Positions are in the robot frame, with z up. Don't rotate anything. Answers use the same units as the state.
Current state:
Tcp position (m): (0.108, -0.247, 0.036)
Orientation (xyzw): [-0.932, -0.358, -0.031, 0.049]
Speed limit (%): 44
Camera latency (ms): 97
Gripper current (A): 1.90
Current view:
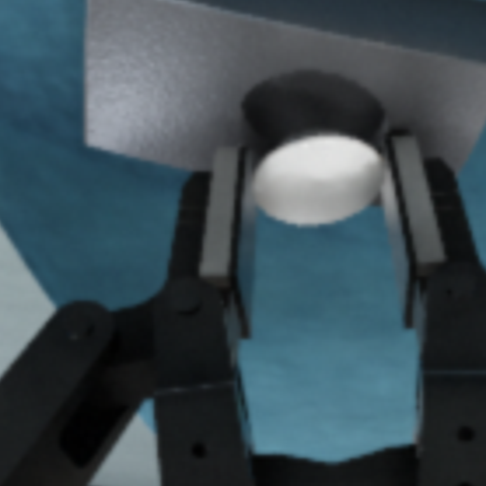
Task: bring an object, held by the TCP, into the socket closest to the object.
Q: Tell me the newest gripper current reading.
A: 1.90 A
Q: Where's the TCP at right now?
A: (0.108, -0.247, 0.036)
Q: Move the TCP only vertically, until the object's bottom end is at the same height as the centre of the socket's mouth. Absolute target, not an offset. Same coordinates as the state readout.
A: (0.108, -0.247, 0.031)
